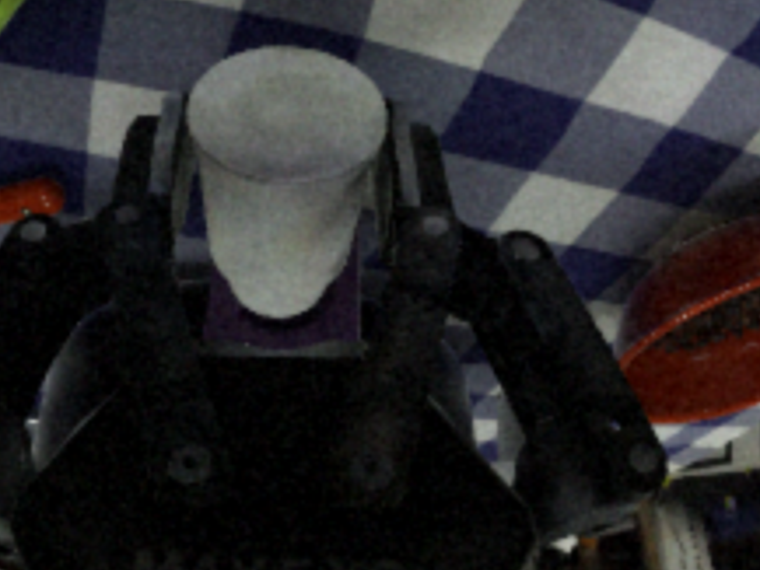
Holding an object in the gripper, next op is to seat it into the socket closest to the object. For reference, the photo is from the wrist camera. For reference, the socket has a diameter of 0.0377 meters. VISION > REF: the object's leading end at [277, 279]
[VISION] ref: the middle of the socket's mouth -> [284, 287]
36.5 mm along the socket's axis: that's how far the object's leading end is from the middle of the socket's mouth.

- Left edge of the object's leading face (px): [231, 286]
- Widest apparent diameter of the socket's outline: 104 px
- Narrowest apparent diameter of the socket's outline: 85 px
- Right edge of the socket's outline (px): [334, 275]
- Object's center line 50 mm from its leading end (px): [284, 167]
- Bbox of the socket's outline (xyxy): [232, 245, 336, 332]
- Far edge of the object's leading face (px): [269, 243]
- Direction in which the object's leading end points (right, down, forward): [-0.08, 0.65, 0.76]
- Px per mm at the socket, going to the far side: 2.3
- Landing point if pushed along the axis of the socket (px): [291, 338]
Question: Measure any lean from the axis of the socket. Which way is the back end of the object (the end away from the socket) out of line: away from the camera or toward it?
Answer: Toward it
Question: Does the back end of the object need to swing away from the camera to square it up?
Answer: Yes
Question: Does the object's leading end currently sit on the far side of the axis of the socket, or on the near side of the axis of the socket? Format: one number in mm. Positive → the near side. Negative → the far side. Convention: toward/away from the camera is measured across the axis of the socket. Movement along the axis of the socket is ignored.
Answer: +21.7
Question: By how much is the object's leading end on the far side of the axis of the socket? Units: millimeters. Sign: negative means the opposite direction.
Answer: -21.7
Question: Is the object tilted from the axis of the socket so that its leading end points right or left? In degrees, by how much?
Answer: Left, 9 deg
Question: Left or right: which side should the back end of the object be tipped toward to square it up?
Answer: Left
